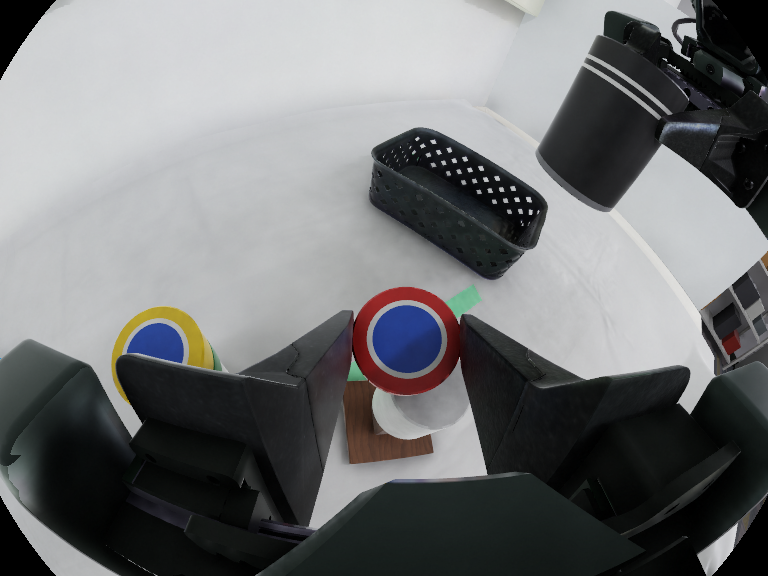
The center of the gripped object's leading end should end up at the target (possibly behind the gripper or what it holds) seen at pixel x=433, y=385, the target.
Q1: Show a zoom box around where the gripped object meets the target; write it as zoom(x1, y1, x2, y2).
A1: zoom(250, 270, 510, 530)
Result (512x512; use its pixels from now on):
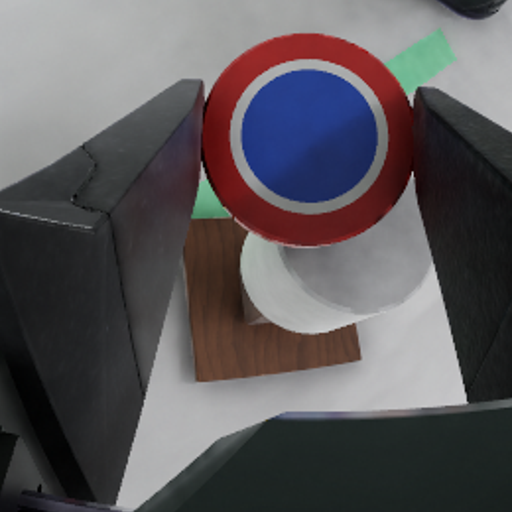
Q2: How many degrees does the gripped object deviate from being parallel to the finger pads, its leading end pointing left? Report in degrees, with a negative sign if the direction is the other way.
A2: 0
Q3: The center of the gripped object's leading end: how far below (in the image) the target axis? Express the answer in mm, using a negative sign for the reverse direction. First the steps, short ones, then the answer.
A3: Leading end at (304, 148), target at (361, 227)
Gap along the axis ≈ 15.8 mm
Pushed straight on, it lands at (285, 175)
Its miss has a component of 48.1 px up in the image
Scale that way ≈ 4.17 px/mm
Offset = 48.1 / 4.17 = 11.5 mm
Answer: -11.5
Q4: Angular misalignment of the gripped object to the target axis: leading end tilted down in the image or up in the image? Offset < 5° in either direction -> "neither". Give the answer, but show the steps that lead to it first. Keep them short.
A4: Leading end at (304, 148)
10 mm back along its center line: (308, 137)
If it were straight, that would be at (318, 127)
The difference has a component of 10.4 px down in the image
At about 4.83 px/mm, that's 10.4 / 4.83 = 2.2 mm
Its rear end leans asin(2.2 / 10) = 13° that way, so its leading end points up in the image
Answer: up
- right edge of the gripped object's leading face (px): (401, 151)
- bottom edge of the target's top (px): (366, 314)
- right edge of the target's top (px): (439, 228)
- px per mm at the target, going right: 4.1
